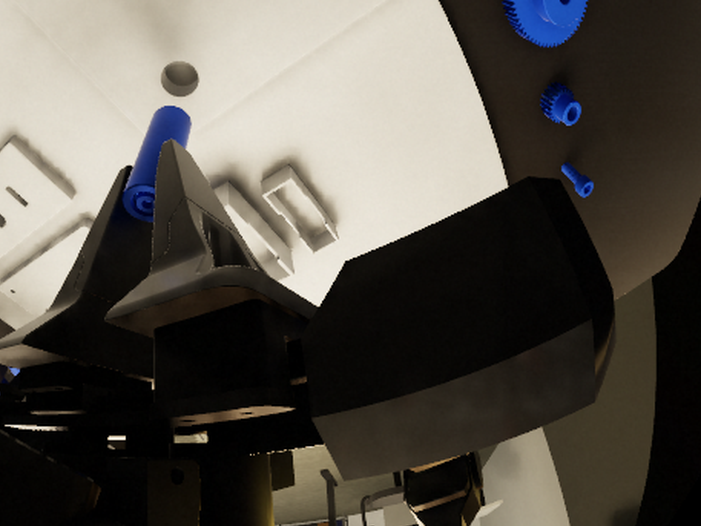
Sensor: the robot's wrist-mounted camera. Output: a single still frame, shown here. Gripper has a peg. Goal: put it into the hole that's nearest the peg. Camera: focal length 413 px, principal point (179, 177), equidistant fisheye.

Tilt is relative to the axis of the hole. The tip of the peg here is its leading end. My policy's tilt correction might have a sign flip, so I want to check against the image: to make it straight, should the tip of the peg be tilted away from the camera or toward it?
The tip should be tilted away from the camera.

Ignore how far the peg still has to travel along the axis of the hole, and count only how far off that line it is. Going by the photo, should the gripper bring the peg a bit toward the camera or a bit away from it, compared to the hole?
A bit toward the camera, 10.2 mm.
